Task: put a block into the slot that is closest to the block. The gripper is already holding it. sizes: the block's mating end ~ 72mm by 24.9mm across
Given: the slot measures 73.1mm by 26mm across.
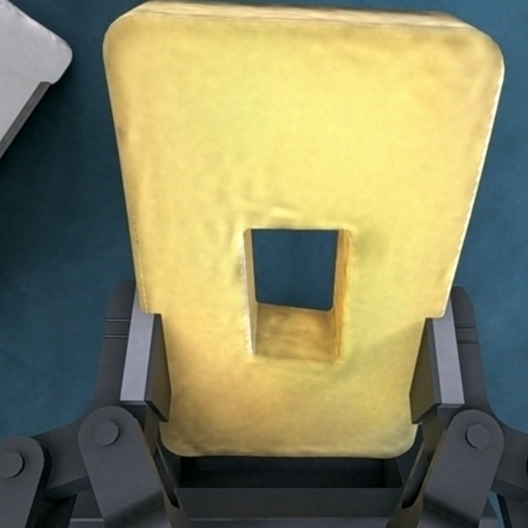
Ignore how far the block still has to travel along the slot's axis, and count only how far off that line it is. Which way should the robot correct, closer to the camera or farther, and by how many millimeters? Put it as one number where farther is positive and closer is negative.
+4.4 mm
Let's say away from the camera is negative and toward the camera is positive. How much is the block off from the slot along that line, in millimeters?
+4.4 mm
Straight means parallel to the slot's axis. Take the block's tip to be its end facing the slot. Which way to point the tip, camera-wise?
Toward the camera.
